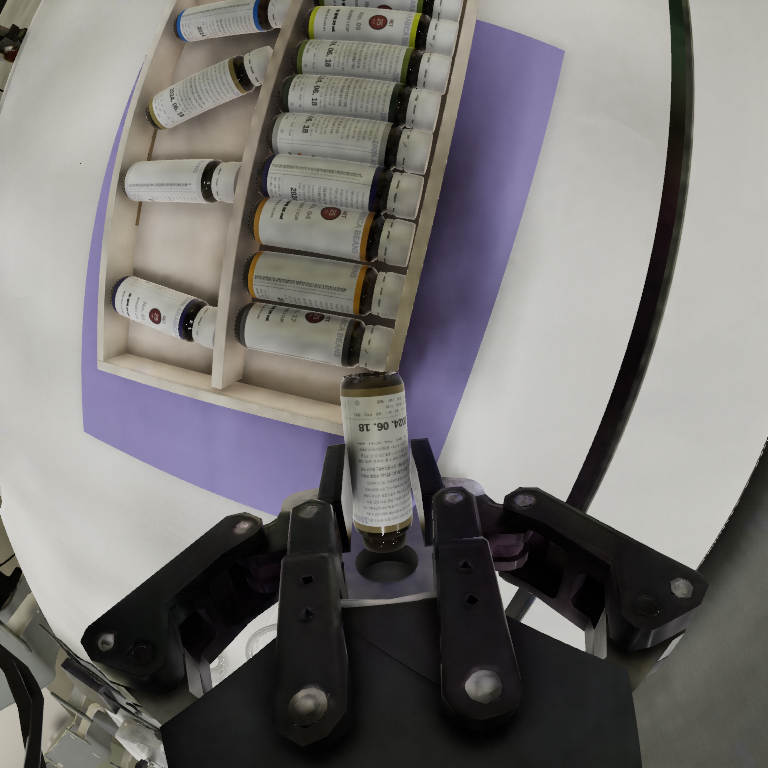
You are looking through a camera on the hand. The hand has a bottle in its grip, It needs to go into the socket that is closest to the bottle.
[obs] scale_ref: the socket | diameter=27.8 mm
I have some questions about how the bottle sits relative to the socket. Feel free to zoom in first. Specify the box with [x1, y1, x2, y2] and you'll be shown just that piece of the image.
[280, 270, 610, 600]
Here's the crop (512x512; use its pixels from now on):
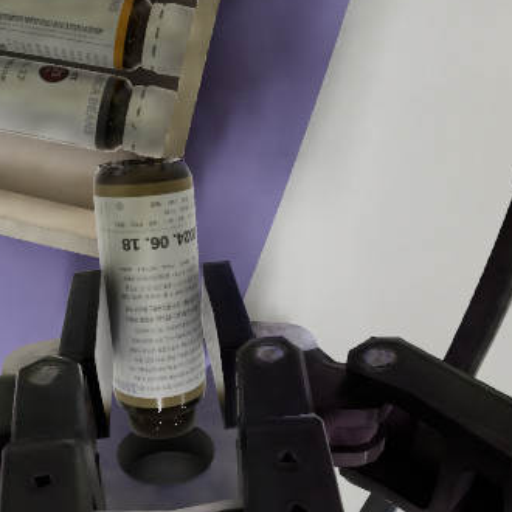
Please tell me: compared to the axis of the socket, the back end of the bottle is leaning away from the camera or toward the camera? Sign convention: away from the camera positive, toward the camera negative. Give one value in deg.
10
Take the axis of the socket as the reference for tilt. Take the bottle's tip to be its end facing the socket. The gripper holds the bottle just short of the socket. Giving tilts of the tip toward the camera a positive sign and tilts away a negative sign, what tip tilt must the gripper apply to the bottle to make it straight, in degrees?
-10°
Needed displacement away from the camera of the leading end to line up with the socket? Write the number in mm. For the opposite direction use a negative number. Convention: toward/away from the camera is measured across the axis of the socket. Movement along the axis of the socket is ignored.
2
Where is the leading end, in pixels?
(162, 421)
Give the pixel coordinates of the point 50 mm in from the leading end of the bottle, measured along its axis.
(147, 242)
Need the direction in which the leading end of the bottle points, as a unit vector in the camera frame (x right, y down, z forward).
[0.08, 0.99, 0.11]
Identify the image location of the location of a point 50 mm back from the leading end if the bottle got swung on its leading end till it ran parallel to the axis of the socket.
(148, 253)
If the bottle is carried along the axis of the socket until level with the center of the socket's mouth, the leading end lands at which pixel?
(165, 455)
